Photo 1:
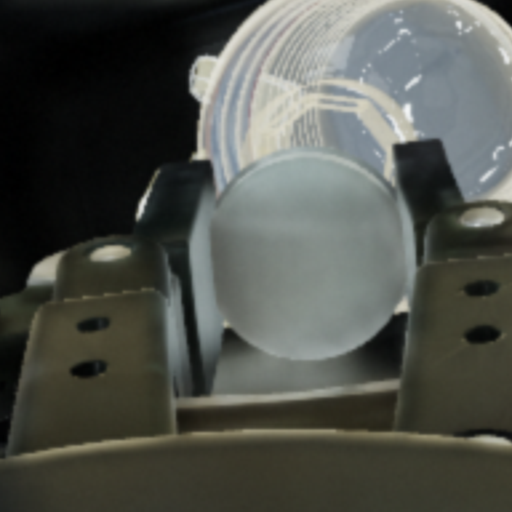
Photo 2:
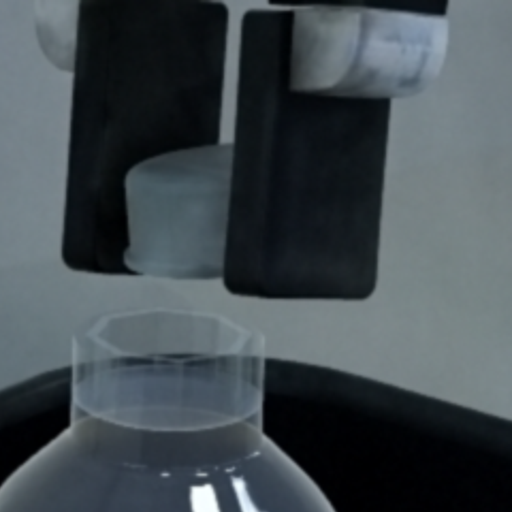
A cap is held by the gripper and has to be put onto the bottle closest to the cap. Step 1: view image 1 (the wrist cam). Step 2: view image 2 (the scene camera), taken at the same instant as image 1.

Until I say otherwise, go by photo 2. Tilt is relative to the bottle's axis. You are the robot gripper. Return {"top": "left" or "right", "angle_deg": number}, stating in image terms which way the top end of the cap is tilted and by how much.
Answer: {"top": "left", "angle_deg": 8}

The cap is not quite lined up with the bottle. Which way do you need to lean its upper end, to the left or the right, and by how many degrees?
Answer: To the right, 8°

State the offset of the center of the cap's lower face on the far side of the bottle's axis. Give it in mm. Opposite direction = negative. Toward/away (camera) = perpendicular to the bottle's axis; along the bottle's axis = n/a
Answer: 6.1

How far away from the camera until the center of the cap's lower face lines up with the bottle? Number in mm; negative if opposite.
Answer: -6.1

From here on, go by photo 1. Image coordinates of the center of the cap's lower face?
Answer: (309, 249)

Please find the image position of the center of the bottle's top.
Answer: (323, 169)

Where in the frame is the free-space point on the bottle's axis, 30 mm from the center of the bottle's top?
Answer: (281, 194)

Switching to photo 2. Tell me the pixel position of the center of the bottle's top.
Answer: (169, 334)

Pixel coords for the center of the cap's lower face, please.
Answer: (234, 252)

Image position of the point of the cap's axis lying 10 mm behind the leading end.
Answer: (227, 179)

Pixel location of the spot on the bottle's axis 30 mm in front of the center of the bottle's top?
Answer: (176, 115)

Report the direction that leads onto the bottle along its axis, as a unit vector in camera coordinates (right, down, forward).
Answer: [-0.05, 0.93, 0.36]

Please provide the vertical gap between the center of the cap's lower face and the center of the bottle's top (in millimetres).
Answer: 9.7 mm

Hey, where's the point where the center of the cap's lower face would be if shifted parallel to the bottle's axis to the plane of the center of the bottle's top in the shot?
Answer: (232, 321)

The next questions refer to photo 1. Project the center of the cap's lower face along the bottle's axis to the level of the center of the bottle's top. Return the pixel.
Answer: (321, 239)

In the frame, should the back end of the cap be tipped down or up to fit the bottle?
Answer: down

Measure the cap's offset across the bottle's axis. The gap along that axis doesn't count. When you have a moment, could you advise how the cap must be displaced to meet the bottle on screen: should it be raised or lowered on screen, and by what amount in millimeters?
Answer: Raised, 10.3 mm

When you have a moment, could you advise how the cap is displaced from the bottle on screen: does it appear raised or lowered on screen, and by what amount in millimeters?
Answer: Lowered, 10.3 mm
